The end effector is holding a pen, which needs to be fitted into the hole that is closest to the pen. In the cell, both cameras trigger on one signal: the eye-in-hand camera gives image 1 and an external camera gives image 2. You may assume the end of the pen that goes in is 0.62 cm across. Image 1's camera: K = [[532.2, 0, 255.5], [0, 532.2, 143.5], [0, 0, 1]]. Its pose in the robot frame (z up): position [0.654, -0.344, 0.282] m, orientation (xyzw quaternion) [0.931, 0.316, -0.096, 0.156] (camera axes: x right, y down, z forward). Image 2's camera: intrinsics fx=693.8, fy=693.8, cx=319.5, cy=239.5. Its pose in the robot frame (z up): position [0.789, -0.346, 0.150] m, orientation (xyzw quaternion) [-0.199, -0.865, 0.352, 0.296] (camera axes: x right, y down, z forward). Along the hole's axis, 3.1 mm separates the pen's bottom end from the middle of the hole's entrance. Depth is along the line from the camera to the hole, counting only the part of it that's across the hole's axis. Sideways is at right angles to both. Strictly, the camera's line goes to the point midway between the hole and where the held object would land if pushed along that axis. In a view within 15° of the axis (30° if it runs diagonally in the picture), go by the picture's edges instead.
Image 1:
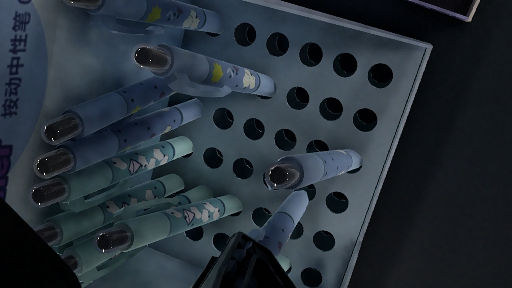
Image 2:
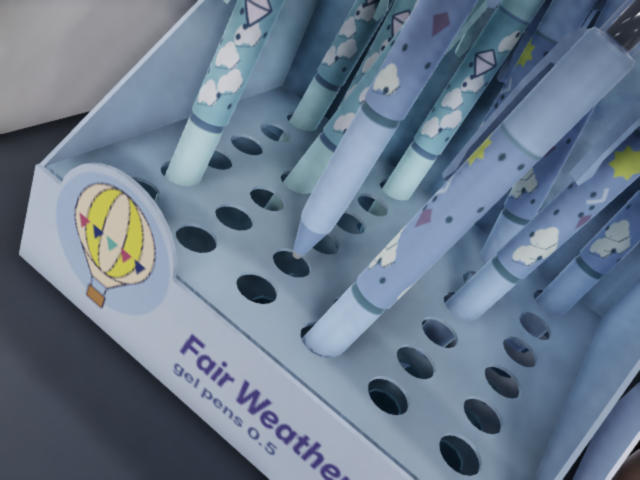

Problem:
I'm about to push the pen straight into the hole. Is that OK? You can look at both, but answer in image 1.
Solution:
Not yet. Swing the pen's back end 3° away from the viewer, pivoting on its leading end. Then slide it straight in.
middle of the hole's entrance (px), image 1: [304, 191]
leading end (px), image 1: [304, 192]
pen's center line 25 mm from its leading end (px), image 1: [294, 206]
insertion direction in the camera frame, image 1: [0.28, -0.23, 0.93]
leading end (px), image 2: [296, 256]
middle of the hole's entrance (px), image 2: [292, 262]
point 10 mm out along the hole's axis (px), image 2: [304, 237]
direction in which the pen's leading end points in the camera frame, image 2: [-0.42, 0.69, 0.59]
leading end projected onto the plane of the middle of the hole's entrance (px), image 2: [292, 263]
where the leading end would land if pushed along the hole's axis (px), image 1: [305, 190]
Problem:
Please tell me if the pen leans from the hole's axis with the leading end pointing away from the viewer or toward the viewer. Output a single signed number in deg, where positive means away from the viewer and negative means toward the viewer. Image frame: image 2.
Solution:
+1
